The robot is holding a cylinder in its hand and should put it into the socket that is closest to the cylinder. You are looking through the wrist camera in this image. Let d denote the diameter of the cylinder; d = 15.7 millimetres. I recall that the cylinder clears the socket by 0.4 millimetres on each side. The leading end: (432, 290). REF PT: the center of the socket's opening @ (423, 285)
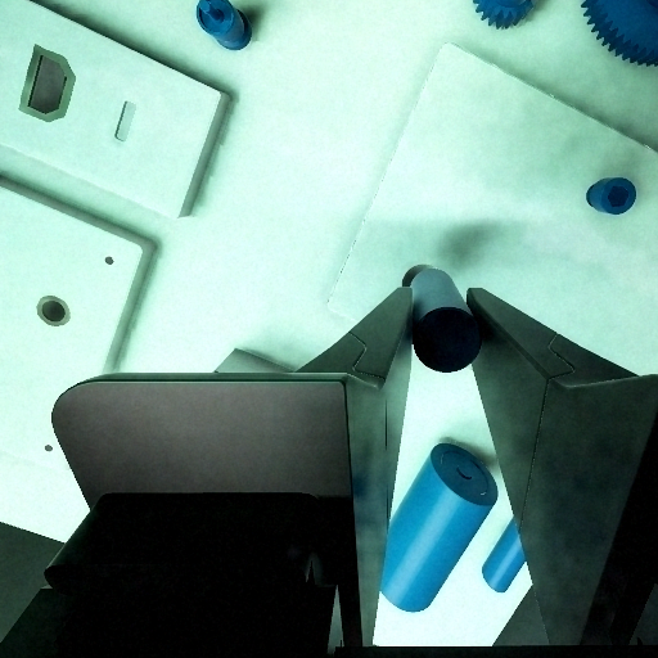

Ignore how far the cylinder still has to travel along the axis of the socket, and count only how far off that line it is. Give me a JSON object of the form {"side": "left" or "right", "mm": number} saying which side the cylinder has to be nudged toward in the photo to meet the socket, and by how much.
{"side": "left", "mm": 2.6}
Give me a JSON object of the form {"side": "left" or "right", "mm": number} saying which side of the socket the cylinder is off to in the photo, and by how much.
{"side": "right", "mm": 2.6}
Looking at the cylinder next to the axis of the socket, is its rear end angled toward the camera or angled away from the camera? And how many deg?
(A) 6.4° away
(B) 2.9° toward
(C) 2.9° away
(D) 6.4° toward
B
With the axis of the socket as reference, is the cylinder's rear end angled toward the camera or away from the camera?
Toward
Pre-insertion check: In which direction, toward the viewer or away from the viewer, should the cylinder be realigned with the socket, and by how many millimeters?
Away from the viewer, 1.8 mm
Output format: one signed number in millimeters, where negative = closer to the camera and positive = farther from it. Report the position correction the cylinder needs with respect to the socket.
1.8
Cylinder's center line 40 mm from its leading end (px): (443, 327)
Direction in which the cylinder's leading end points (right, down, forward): [-0.02, -0.17, 0.99]
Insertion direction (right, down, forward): [-0.03, -0.21, 0.98]
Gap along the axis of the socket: 14.6 mm
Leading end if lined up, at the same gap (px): (426, 296)
